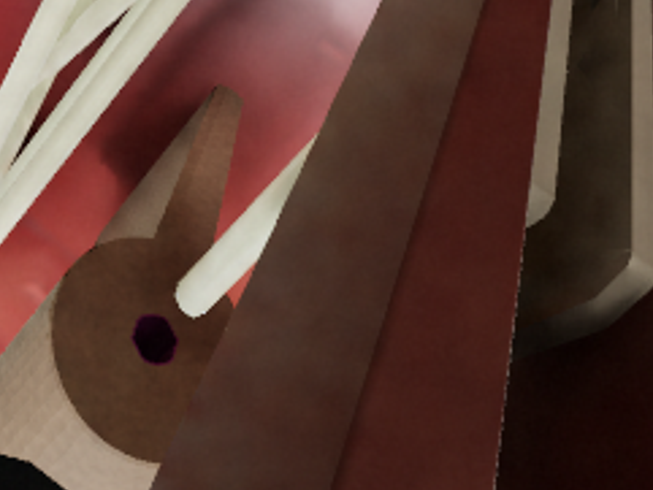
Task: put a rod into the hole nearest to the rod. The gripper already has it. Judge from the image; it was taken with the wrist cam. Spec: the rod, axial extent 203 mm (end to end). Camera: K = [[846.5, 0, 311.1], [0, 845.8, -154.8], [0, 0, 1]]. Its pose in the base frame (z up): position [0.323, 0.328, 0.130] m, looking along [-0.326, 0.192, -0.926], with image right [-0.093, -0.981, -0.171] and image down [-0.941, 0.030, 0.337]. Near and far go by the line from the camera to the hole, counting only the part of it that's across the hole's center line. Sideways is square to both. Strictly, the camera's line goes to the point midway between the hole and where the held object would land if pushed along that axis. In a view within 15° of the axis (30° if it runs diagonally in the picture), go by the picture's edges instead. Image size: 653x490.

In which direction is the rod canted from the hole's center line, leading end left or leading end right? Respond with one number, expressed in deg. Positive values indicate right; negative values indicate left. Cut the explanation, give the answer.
-1
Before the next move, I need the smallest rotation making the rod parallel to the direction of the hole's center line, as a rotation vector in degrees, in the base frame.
[0, 0, 1]
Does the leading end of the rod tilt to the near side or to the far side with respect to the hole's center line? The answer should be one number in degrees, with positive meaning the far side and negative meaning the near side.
0
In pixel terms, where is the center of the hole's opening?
(155, 339)
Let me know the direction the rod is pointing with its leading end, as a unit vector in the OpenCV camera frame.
[-0.56, 0.74, 0.38]
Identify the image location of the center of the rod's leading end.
(192, 297)
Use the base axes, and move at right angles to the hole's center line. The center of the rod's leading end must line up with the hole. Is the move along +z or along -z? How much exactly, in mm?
3 mm +z
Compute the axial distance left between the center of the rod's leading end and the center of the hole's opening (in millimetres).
7
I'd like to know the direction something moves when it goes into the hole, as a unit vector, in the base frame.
[-0.77, 0.63, 0.00]
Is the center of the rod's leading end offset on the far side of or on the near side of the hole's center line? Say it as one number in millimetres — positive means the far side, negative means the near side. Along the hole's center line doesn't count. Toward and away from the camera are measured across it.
3
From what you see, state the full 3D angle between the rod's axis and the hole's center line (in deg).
1
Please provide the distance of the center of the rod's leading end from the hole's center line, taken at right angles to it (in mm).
3
